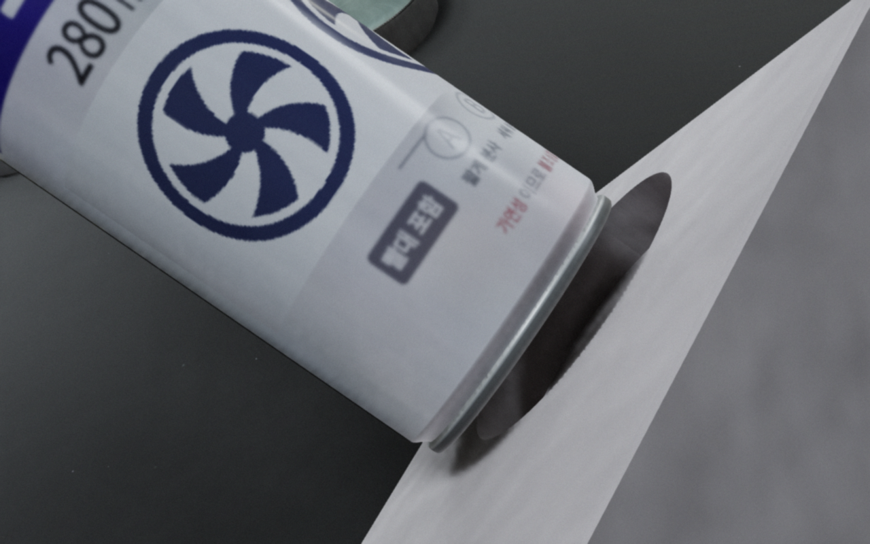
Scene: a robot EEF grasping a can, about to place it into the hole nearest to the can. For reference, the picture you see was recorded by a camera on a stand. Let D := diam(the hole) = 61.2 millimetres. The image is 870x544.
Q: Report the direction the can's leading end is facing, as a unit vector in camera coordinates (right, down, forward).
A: [0.83, 0.56, -0.01]
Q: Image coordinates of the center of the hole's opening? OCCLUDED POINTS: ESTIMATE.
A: (569, 304)
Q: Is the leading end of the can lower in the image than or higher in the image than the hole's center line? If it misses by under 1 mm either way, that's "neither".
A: lower
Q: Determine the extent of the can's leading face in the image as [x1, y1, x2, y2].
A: [438, 201, 613, 455]
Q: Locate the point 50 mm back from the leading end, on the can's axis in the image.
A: (309, 180)
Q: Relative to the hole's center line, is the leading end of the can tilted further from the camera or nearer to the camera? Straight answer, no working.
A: nearer
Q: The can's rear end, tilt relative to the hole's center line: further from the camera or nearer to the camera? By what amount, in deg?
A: further, 6°
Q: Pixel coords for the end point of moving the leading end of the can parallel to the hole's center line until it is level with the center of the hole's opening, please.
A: (543, 340)
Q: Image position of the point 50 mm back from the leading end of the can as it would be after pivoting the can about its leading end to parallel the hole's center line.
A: (308, 176)
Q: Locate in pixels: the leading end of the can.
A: (524, 327)
